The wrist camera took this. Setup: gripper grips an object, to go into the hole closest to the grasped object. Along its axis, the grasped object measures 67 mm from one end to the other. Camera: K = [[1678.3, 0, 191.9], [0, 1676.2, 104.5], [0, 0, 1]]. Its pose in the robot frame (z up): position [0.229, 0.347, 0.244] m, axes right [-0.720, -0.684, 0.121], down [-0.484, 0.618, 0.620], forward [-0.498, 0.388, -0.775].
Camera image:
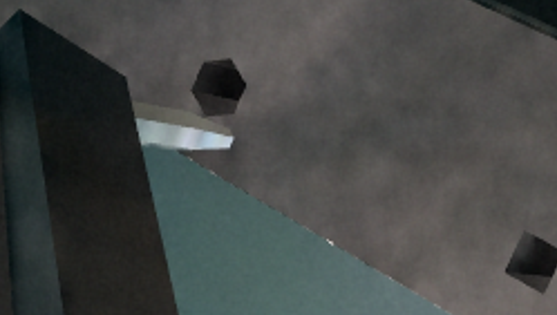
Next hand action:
Move the object 5.3 mm toward the top of the picture and 6.2 mm away from the viewer. Then guide it straight in.

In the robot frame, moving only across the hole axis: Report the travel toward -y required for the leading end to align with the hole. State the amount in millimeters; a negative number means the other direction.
-0.1

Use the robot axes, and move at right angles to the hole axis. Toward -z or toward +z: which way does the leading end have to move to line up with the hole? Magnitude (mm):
-z, 7.1 mm

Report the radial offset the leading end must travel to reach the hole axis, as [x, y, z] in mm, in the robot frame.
[4.0, 0.1, -7.1]

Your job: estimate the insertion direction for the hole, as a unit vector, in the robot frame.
[-0.87, 0.00, -0.49]
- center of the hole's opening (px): x=218, y=87
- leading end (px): x=224, y=138
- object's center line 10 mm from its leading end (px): x=170, y=129
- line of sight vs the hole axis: 35°
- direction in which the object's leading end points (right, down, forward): [0.57, 0.12, 0.81]
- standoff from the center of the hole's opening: 5.7 mm
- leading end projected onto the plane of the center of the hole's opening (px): x=253, y=144
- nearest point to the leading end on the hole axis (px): x=189, y=80
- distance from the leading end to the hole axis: 8.2 mm
